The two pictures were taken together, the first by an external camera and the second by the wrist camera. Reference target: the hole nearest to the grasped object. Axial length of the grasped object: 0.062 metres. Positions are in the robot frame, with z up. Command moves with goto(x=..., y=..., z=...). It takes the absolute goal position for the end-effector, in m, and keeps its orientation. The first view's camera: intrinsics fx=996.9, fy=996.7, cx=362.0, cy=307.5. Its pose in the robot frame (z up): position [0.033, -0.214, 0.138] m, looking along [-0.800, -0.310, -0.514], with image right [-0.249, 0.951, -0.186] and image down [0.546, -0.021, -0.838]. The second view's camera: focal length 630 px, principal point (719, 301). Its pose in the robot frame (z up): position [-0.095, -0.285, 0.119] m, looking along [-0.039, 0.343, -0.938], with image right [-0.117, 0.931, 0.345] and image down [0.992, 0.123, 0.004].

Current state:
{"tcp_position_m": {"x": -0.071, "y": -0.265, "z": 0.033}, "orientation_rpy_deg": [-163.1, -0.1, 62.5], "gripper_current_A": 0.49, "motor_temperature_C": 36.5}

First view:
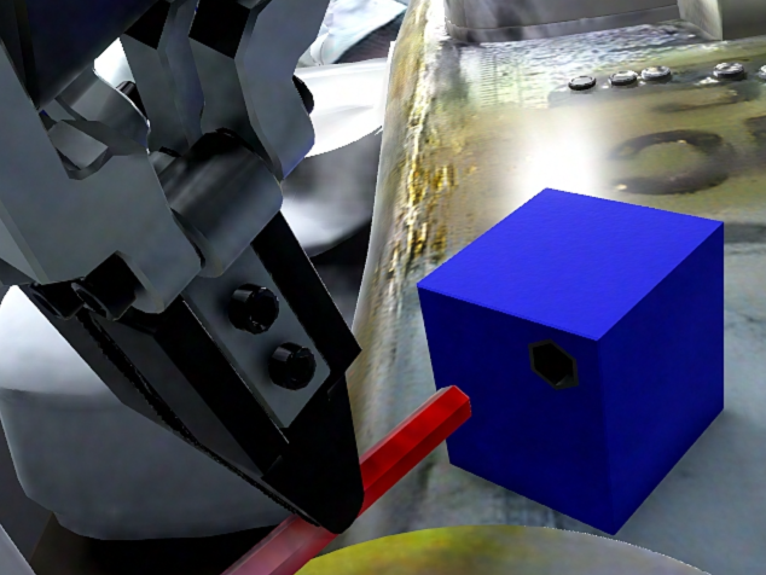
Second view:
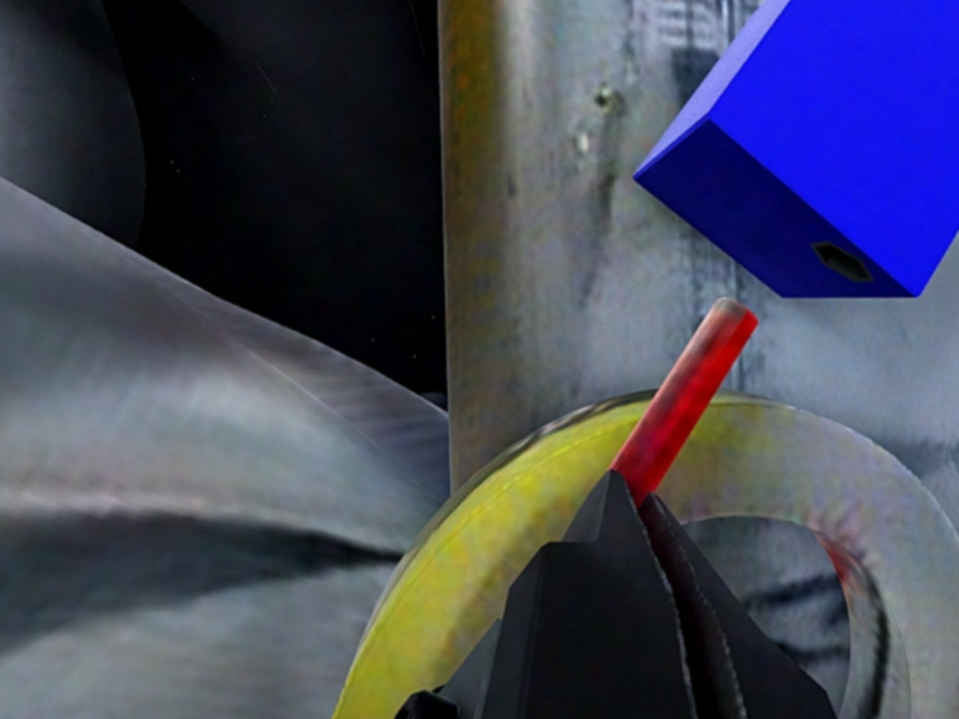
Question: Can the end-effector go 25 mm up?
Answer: goto(x=-0.071, y=-0.265, z=0.058)
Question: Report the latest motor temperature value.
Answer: 36.5 C
